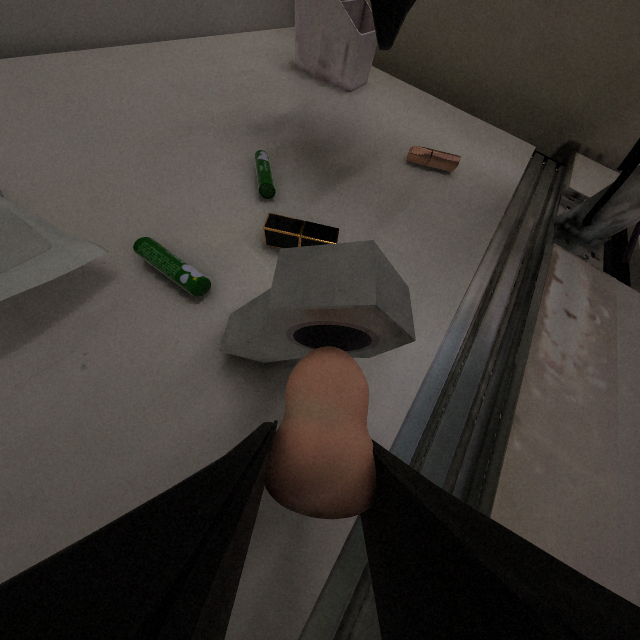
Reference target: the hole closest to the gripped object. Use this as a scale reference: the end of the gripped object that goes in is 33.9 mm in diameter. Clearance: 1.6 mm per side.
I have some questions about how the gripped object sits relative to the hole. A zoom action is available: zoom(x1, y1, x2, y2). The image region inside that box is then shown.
zoom(140, 240, 440, 540)
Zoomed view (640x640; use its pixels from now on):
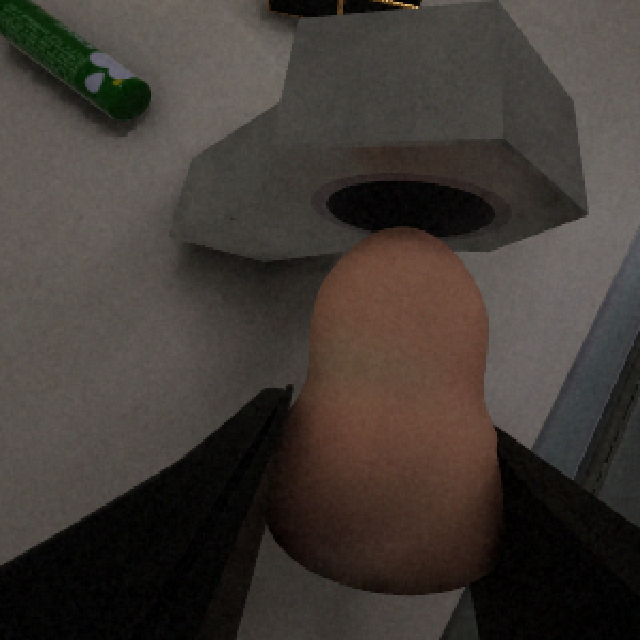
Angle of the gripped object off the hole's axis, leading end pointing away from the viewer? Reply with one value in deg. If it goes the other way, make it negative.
0
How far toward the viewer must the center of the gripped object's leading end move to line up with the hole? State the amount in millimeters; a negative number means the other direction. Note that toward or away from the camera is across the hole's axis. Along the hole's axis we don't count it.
-1.8
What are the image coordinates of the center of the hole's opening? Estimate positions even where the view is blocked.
x=409, y=214
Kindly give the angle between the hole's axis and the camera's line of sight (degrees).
71°
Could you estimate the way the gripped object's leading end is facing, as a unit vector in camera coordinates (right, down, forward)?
[0.09, -0.90, 0.42]
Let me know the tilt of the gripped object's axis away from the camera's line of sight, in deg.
73°
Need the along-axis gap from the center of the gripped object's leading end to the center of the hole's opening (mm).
3.8 mm
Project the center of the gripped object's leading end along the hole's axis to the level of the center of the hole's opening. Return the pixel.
x=407, y=211
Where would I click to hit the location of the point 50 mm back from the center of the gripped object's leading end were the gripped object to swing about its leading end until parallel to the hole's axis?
x=387, y=518
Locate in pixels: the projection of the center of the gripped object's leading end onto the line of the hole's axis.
x=408, y=230
